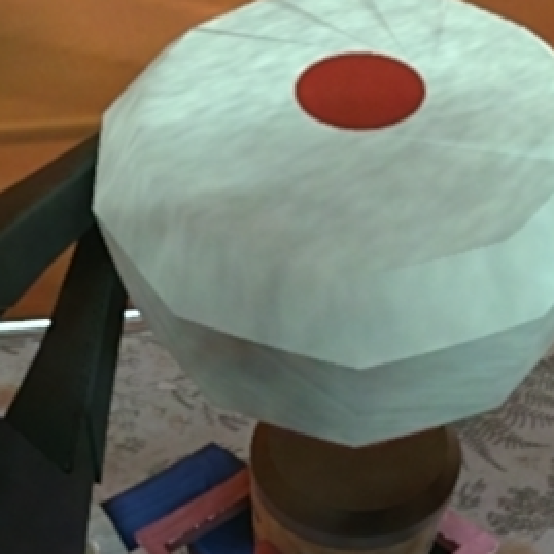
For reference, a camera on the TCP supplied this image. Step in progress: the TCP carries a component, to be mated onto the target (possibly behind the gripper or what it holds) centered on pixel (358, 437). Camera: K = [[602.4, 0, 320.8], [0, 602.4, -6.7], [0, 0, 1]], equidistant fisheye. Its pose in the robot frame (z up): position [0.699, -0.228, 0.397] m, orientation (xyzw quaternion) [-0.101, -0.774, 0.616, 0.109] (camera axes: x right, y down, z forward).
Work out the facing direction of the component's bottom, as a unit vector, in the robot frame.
[-0.14, -0.23, -0.96]
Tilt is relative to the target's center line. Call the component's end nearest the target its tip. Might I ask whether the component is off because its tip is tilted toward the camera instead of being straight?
No
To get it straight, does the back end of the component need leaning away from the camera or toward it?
Away from the camera
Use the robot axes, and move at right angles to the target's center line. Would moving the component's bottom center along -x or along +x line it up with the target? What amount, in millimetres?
+x, 1.5 mm
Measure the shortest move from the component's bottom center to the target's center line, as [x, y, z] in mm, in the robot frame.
[1.5, 12.3, 0.0]
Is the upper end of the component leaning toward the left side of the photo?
Yes
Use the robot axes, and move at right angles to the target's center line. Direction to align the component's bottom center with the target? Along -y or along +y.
+y
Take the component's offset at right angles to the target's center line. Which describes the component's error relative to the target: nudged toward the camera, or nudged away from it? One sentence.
It's nudged away from the camera.
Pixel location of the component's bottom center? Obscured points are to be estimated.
(355, 321)
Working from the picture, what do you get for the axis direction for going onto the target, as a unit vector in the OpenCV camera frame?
[-0.04, 0.98, 0.22]
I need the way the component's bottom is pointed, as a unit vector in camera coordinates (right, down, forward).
[0.03, 0.89, 0.46]
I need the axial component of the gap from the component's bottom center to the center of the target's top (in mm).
25.1 mm
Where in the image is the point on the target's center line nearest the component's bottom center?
(369, 364)
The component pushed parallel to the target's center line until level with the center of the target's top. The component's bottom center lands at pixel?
(346, 396)
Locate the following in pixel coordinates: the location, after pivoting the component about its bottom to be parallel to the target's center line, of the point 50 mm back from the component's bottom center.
(376, 97)
